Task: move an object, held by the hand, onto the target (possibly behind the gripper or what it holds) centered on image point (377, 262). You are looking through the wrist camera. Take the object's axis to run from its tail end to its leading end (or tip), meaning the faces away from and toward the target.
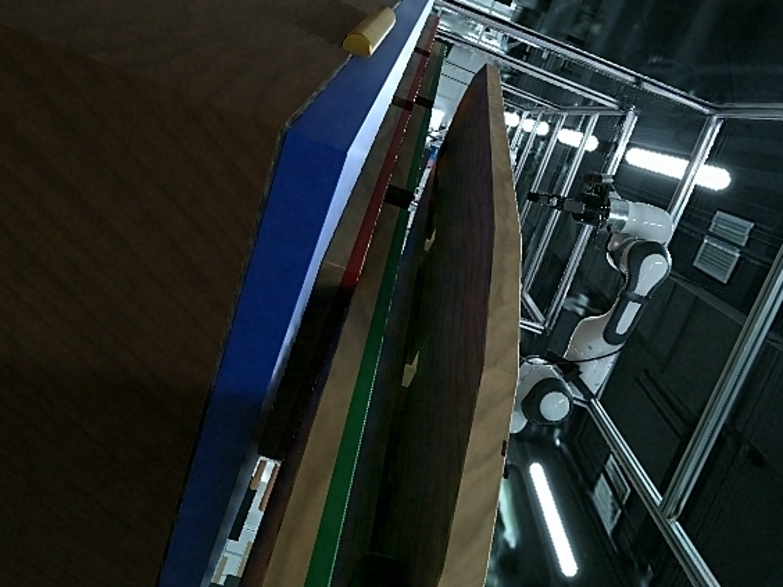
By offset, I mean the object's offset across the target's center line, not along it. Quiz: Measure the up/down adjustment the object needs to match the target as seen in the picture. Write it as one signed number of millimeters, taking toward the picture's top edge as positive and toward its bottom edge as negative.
+1.3 mm
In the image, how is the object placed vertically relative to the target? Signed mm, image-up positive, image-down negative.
-1.3 mm
